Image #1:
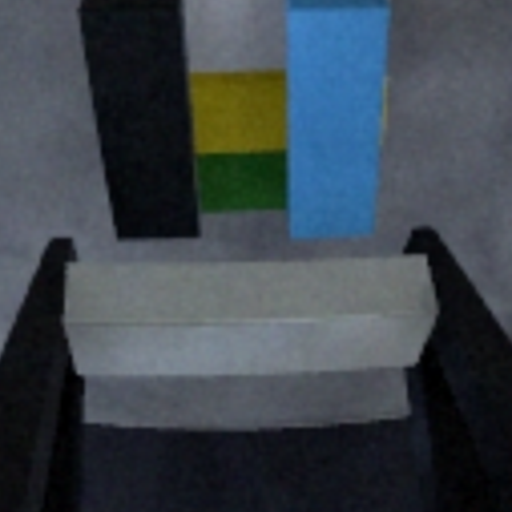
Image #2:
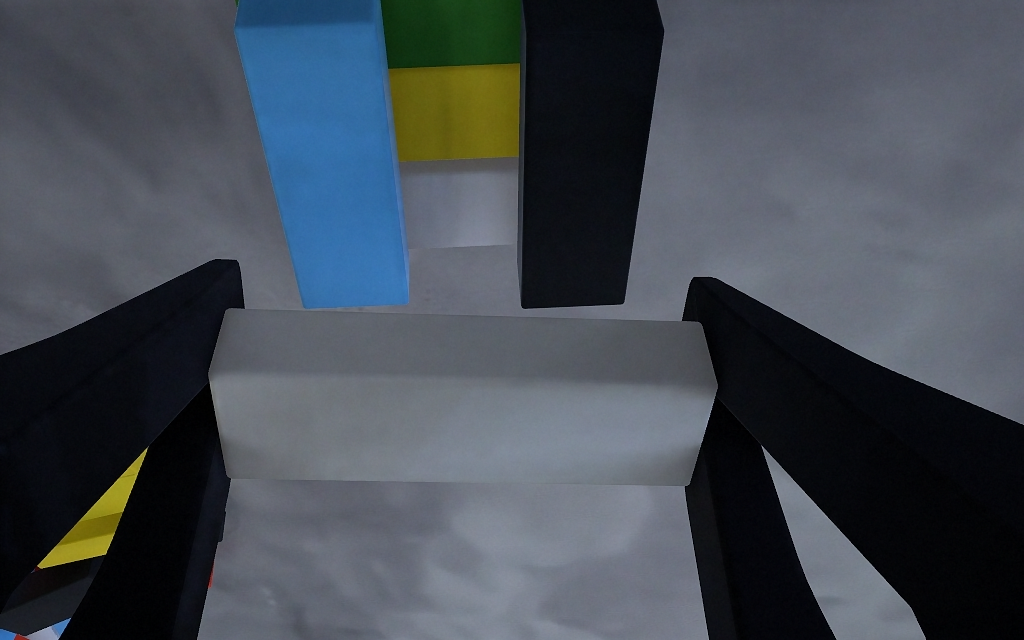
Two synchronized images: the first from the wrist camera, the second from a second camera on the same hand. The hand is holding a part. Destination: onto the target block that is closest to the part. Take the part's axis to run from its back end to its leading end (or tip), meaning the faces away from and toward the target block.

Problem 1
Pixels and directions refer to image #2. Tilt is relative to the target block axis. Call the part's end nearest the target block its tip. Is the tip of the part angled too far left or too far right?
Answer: Too far right
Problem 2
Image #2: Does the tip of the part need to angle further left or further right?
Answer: Further left
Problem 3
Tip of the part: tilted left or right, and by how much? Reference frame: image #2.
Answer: Right by 2°
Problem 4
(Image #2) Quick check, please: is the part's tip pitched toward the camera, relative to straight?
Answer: No
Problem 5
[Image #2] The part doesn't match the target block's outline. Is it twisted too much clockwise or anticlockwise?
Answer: clockwise
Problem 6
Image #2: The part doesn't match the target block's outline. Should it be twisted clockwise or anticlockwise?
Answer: anticlockwise
